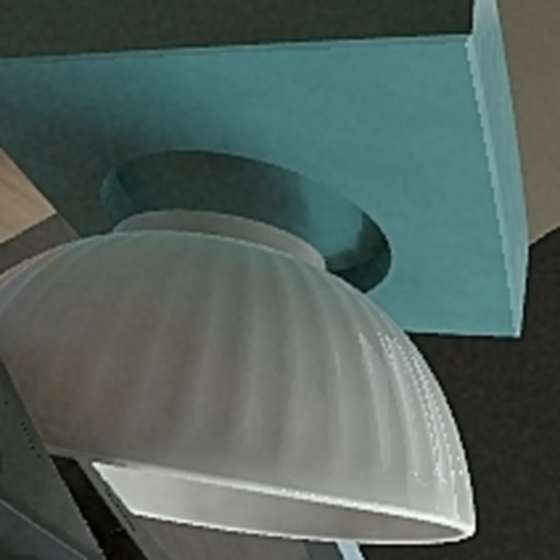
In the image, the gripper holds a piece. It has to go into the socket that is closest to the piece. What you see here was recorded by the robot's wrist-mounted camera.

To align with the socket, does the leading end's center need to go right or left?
right
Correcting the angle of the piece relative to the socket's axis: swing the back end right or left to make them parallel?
left
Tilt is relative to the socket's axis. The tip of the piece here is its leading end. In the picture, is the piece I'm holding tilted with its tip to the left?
Yes
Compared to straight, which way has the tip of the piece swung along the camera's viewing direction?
Toward the camera
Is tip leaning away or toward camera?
toward
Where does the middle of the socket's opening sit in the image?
[243, 237]
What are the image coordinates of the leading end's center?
[217, 257]
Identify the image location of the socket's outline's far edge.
[225, 292]
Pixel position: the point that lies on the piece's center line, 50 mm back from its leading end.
[183, 445]
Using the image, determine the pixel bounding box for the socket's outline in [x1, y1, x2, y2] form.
[101, 150, 391, 304]
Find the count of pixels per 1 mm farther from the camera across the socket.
1.7
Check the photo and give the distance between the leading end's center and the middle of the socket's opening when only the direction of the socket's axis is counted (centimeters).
0.82 cm
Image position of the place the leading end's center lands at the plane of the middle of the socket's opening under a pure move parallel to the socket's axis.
[226, 230]
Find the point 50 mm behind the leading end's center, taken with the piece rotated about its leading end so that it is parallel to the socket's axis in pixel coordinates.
[161, 437]
